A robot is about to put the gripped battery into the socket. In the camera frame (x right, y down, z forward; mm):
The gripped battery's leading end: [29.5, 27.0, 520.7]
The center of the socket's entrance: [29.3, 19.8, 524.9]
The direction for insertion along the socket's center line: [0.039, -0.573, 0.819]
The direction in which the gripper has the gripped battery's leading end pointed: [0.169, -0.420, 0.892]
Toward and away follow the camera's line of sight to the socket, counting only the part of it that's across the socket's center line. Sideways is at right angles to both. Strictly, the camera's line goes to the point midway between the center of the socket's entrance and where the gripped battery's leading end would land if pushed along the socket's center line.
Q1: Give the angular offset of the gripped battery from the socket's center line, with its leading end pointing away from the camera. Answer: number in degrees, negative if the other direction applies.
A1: 10
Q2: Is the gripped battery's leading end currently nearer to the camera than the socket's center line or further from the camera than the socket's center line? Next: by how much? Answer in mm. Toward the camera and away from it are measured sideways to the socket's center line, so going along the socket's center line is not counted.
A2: further, 3.5 mm
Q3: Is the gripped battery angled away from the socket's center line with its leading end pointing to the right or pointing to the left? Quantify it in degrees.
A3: right, 7°
